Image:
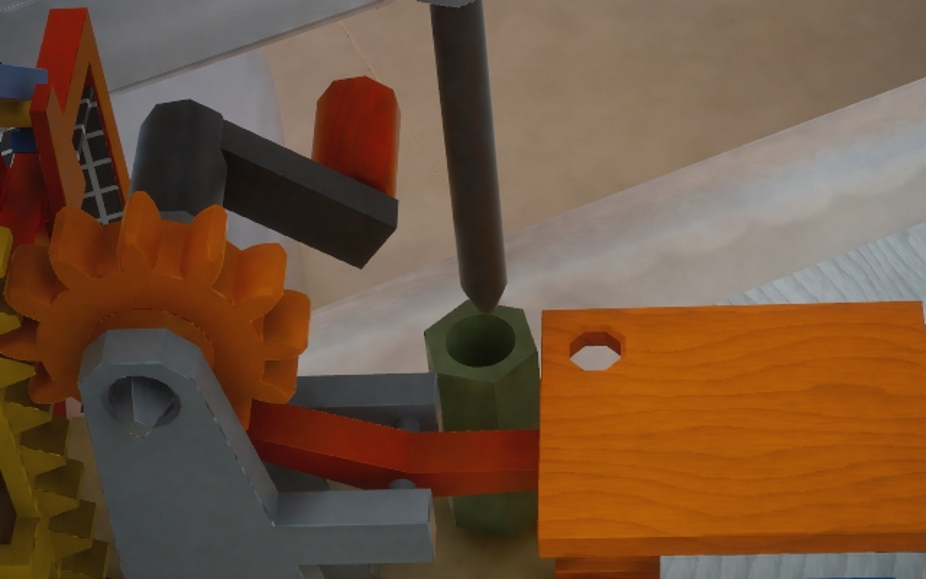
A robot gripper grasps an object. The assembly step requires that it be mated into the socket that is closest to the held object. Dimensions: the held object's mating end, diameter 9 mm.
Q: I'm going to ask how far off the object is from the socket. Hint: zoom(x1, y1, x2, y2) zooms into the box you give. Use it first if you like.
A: zoom(350, 150, 620, 420)
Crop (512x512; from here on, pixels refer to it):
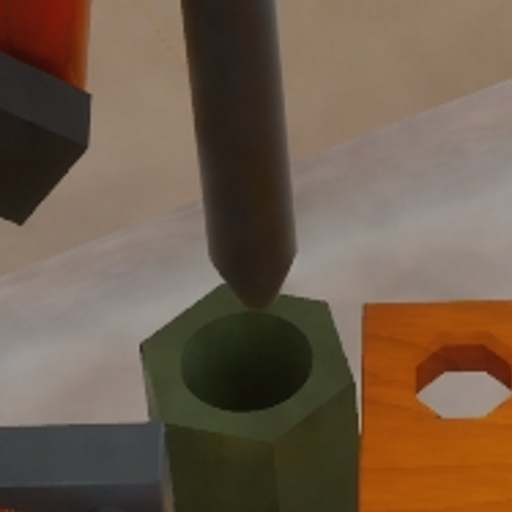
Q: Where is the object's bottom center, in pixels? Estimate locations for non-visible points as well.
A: (257, 295)
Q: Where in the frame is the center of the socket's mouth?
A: (246, 361)
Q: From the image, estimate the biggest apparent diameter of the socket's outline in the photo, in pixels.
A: 134
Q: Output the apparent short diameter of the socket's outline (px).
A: 99
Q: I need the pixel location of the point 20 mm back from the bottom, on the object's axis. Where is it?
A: (243, 155)
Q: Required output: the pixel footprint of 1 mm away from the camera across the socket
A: 7.2
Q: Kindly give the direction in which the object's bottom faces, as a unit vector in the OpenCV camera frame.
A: [0.07, 0.69, 0.72]
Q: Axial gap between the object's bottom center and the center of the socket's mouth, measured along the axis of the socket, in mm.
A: 14.2 mm
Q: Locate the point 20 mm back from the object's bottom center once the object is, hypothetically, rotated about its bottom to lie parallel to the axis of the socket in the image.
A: (243, 155)
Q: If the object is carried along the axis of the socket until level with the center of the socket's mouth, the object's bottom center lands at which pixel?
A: (267, 390)
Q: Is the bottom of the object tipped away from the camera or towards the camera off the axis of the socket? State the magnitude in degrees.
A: 0 degrees
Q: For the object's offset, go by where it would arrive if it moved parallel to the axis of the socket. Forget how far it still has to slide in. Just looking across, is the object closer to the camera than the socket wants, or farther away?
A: closer
